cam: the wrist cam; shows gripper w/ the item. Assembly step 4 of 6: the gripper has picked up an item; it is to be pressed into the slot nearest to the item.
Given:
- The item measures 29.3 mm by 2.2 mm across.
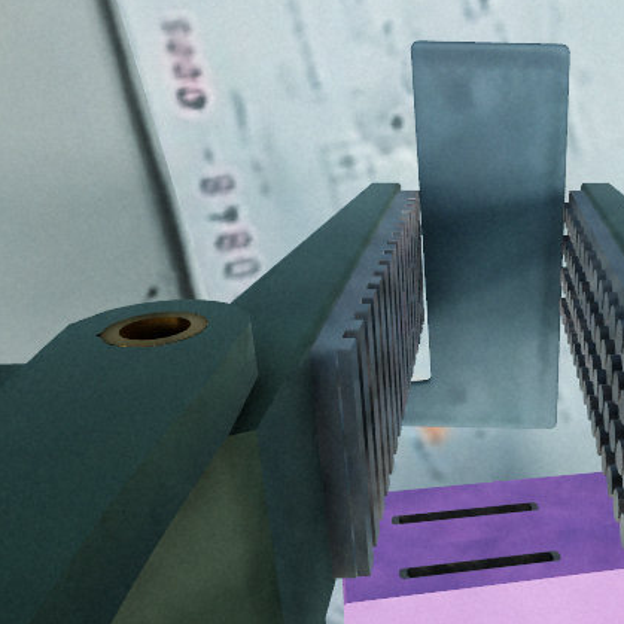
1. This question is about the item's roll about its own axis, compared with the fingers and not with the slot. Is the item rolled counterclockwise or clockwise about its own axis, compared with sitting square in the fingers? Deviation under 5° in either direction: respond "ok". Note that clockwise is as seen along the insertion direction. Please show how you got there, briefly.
Across its leading end, its midline runs from (400, 424) to (554, 429)
Square in the fingers, that would run from (399, 425) to (554, 428)
So it's rolled about 1° clockwise
So: ok

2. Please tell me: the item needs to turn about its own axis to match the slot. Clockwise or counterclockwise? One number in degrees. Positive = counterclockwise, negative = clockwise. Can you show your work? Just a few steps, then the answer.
Across its leading end, its midline runs from (400, 424) to (554, 429)
Matched to the slot, that would run from (399, 433) to (551, 420)
So it's rolled about 12° clockwise
So: 12

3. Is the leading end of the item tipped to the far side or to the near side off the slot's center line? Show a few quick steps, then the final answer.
Leading end at (477, 427)
50 mm back along its center line: (485, 148)
If it were straight, that would be at (485, 145)
The difference has a component of 2.6 px to the near side
At about 0.99 px/mm, that's 2.6 / 0.99 = 2.6 mm
Its back end leans asin(2.6 / 50) = 3° that way, so its leading end points to the far side
So: Far side

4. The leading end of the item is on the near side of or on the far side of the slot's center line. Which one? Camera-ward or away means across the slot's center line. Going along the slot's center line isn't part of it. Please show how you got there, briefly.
Leading end at (477, 427), slot at (481, 564)
Gap along the axis ≈ 32.7 mm
Pushed straight in, it lands at (473, 569)
Its miss has a component of 5.2 px to the near side
Scale that way ≈ 3.28 px/mm
Offset = 5.2 / 3.28 = 1.6 mm
So: Near side
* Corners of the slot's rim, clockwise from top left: (406, 568), (550, 551), (554, 560), (407, 578)
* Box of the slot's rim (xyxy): [406, 551, 554, 578]
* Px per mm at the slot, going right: 4.9
